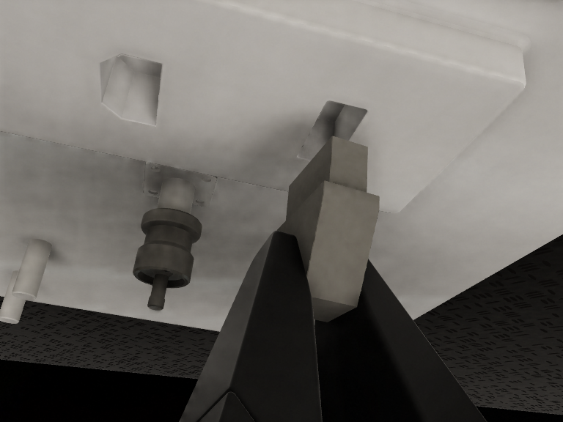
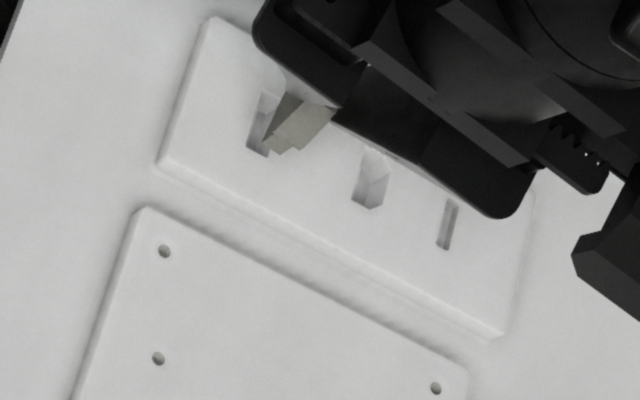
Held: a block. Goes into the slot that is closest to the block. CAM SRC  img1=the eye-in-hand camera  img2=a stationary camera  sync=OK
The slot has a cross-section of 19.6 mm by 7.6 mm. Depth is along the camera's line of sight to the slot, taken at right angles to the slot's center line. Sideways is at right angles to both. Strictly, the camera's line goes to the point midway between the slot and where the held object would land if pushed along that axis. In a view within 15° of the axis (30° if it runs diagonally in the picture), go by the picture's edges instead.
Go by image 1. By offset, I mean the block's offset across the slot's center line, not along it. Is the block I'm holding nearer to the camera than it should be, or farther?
It's nearer than it should be.
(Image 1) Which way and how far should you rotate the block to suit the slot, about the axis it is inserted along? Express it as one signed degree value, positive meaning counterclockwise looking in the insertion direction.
+7°
